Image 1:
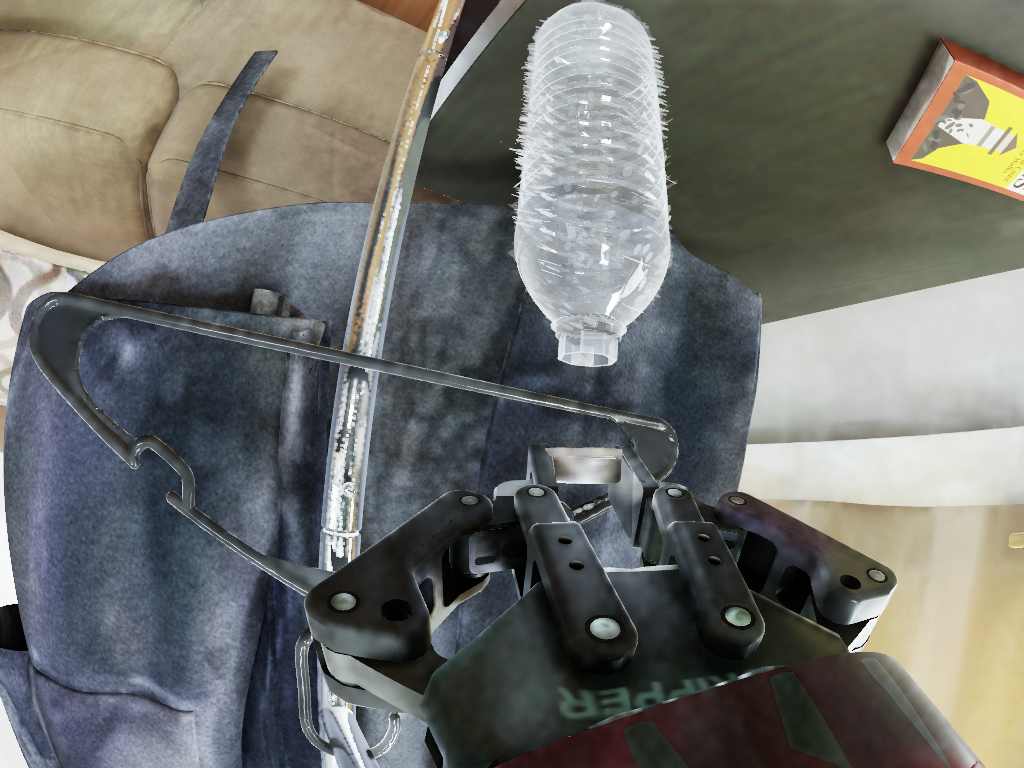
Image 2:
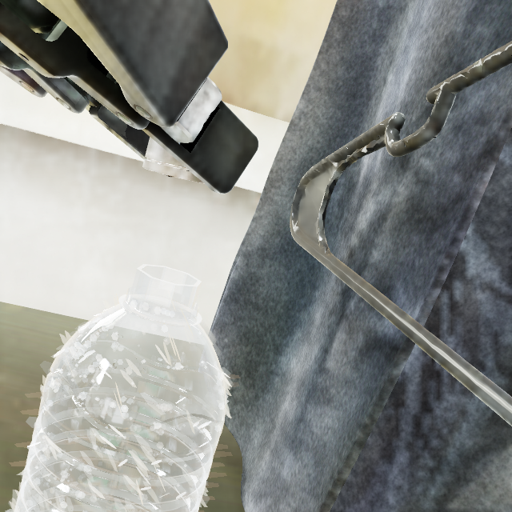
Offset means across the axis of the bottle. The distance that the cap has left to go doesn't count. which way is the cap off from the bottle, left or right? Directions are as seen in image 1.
right

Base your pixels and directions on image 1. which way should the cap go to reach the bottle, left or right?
left

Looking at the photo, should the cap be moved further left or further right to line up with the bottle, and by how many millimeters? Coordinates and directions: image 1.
Further left, 0.7 mm

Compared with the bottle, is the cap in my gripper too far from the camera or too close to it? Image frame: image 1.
It's too close to the camera.

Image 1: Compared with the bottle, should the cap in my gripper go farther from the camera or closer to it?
It should go farther from the camera.

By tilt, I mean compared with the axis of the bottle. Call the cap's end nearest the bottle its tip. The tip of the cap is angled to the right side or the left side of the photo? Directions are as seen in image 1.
It is angled to the left side.
